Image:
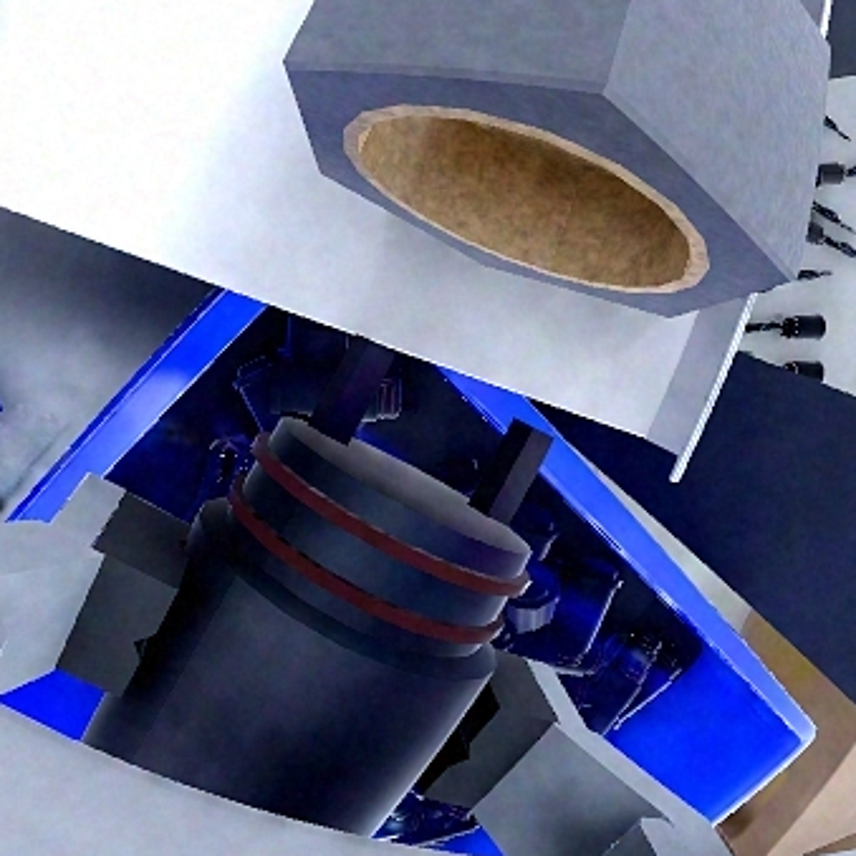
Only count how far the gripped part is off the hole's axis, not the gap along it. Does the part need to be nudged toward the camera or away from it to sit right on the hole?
Toward it
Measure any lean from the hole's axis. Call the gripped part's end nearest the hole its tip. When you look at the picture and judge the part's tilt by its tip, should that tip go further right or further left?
The tip should go further left.
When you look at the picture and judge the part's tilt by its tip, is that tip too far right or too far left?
The tip is too far right.
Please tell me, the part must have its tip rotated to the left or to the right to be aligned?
To the left.
